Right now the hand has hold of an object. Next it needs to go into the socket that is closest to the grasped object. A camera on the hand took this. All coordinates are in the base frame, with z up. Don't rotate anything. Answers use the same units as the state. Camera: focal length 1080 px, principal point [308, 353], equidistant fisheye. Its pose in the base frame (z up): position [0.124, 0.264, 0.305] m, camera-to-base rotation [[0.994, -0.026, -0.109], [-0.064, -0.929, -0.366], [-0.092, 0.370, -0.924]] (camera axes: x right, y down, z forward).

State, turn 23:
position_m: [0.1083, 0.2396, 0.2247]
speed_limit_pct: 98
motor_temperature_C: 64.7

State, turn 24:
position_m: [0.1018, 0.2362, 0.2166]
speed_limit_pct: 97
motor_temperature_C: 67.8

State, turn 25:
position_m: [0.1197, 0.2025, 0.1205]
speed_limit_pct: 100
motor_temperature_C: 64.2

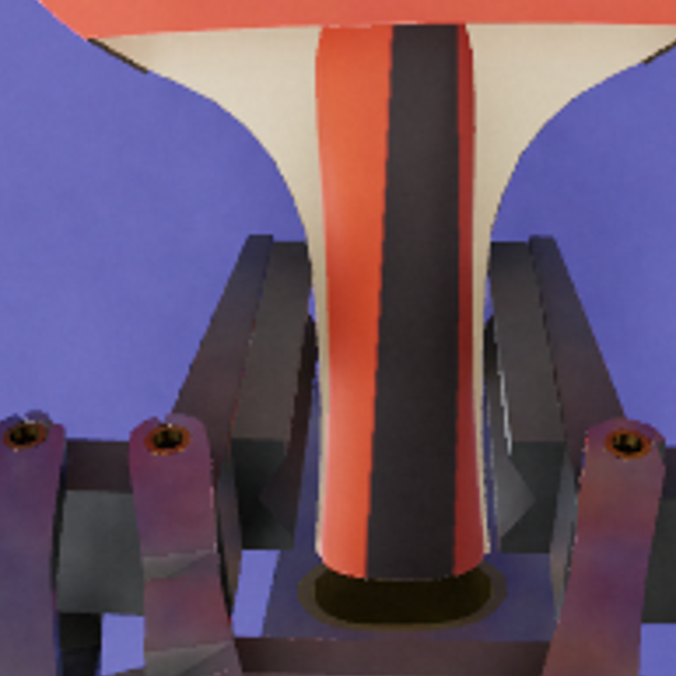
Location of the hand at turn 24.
[0.1018, 0.2362, 0.2166]
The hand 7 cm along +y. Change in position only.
[0.0000, 0.0700, 0.0000]
